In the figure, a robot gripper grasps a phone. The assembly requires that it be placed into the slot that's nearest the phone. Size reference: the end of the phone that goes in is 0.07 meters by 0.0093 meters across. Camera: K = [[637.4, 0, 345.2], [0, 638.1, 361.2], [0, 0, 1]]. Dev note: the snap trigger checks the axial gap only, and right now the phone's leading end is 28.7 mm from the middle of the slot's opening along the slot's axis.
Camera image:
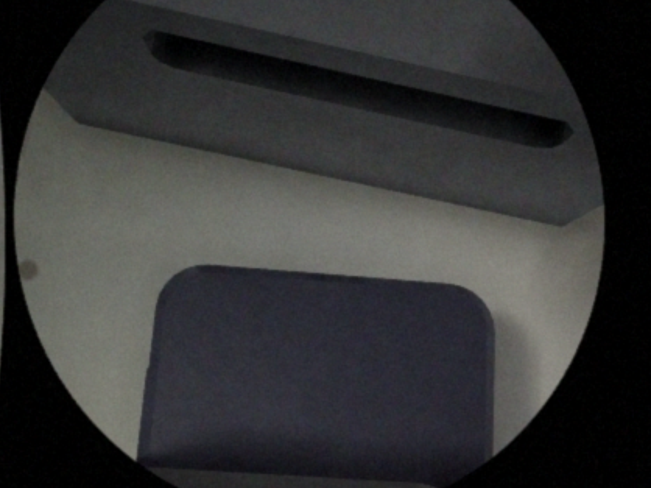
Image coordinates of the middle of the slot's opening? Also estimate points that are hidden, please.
(360, 93)

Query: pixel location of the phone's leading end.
(329, 276)

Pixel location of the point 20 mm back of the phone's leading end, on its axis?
(323, 369)

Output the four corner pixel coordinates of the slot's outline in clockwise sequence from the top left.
(135, 25), (582, 125), (552, 151), (156, 64)

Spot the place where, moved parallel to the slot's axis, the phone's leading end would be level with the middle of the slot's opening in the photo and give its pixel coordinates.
(355, 143)

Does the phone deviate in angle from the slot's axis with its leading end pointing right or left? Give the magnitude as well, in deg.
8° left

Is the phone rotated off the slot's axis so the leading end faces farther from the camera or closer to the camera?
Farther

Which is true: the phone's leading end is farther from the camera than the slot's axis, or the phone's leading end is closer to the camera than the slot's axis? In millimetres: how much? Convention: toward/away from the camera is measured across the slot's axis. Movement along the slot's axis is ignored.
25.1 mm farther

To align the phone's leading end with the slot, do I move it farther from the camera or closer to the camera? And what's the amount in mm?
25.1 mm closer

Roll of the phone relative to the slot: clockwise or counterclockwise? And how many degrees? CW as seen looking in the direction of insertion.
0°
